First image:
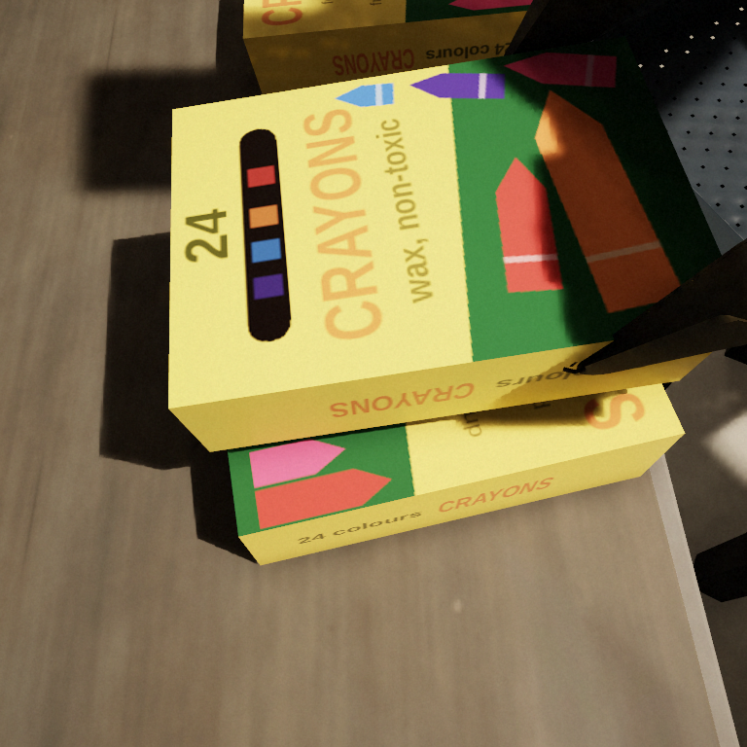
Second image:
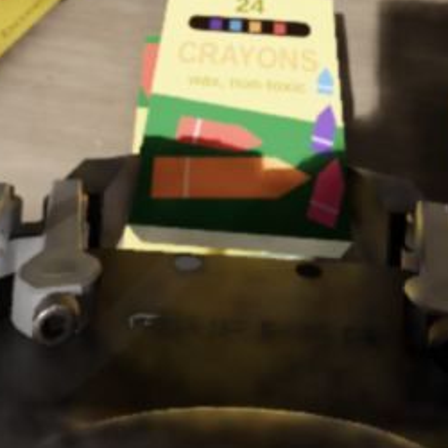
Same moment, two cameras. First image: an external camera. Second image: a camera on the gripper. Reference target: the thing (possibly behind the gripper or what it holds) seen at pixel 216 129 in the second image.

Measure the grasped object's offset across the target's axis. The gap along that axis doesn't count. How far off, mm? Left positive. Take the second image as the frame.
-11.8 mm
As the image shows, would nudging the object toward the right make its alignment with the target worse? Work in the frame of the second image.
Yes
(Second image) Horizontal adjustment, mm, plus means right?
-11.8 mm
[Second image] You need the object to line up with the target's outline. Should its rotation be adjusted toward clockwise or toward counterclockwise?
It should be adjusted toward counterclockwise.
